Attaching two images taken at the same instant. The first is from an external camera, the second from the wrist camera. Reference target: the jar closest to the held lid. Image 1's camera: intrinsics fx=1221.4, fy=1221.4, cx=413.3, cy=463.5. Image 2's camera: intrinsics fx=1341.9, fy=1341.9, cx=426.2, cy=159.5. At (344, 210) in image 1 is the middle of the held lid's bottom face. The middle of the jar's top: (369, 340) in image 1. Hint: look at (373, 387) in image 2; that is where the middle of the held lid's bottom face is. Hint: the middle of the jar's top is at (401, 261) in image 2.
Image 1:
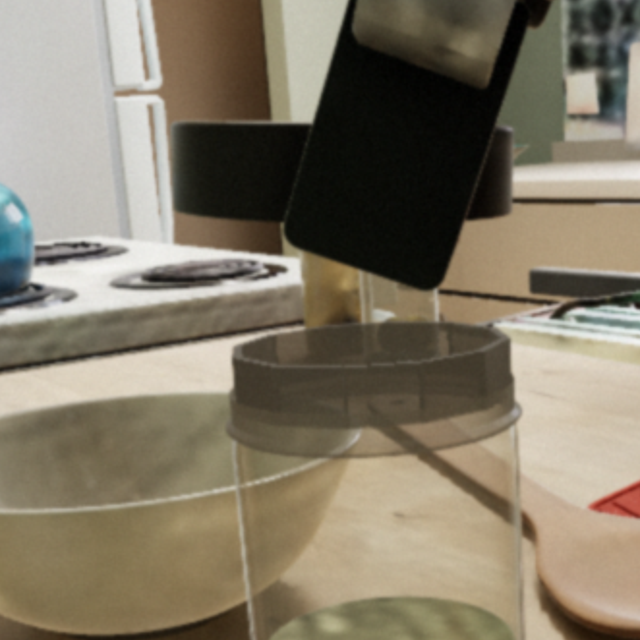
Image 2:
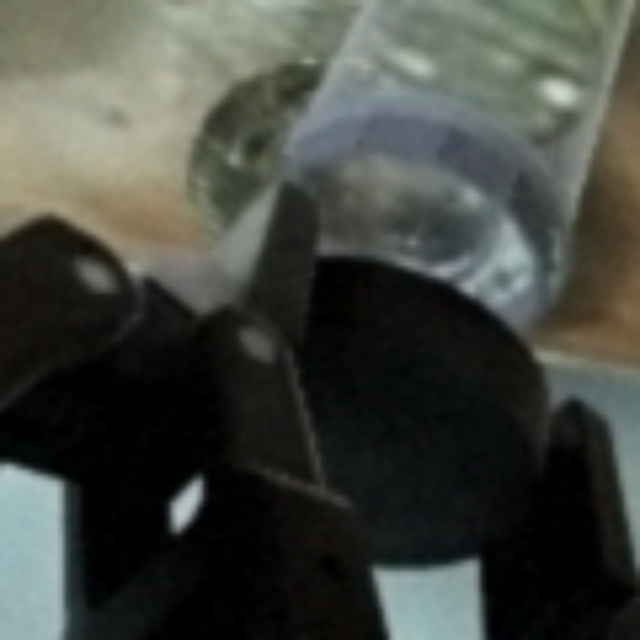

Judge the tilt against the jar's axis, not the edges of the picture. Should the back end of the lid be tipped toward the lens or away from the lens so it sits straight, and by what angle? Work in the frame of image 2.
Away from the lens, 4°
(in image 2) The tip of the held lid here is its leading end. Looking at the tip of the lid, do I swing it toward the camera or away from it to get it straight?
Toward
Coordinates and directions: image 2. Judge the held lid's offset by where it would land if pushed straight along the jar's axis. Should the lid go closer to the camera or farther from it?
Closer
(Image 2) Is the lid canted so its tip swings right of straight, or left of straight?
Left
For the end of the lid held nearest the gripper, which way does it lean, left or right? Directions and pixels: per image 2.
right
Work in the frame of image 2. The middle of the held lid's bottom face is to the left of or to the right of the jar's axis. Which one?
right
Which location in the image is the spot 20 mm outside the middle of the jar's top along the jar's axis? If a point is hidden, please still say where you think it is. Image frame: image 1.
(360, 211)
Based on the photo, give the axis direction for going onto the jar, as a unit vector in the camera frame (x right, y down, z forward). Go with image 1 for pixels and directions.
[0.06, 0.96, 0.27]
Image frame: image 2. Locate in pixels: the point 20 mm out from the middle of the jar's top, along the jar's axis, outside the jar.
(362, 362)
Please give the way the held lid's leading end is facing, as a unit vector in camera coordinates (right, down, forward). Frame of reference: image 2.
[0.21, -0.62, 0.75]
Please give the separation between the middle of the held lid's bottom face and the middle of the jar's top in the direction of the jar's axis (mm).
20.6 mm
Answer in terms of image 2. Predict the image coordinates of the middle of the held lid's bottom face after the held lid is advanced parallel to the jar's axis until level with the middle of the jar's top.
(412, 282)
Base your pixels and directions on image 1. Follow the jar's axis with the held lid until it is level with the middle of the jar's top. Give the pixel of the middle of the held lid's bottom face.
(353, 345)
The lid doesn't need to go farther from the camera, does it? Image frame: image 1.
Yes, it does.
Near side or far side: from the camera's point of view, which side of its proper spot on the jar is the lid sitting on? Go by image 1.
Near side
